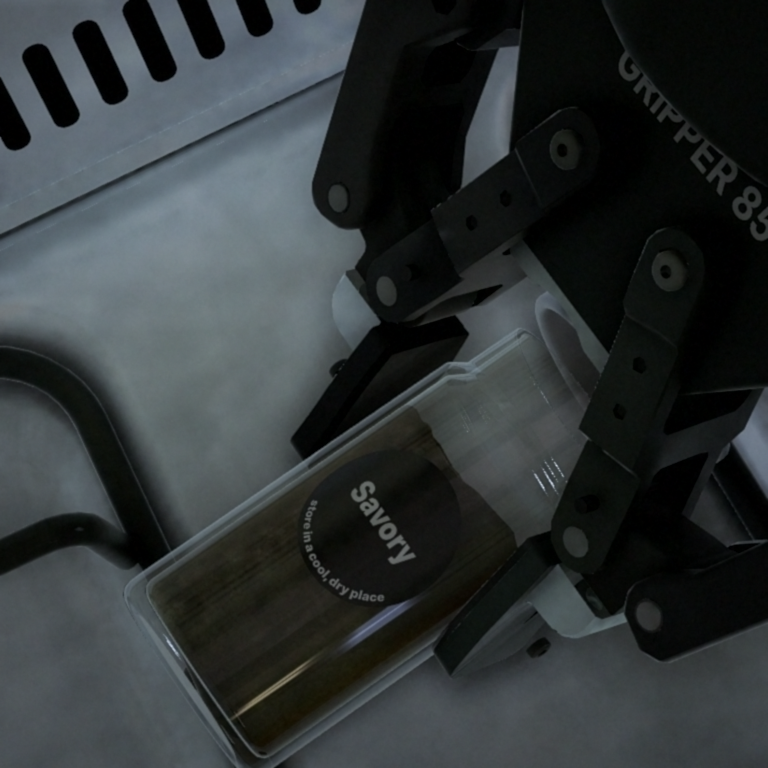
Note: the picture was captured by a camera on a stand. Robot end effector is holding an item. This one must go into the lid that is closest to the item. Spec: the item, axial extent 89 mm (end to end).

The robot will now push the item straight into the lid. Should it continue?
Yes. It's lined up and straight, so push it straight in.
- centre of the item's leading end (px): (576, 412)
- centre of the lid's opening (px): (600, 397)
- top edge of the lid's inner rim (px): (541, 310)
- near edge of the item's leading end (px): (592, 401)
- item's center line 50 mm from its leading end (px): (358, 563)
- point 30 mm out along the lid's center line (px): (469, 485)
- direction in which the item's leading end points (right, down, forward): [0.82, -0.56, 0.11]
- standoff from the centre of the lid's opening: 6 mm
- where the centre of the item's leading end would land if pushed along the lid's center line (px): (600, 396)
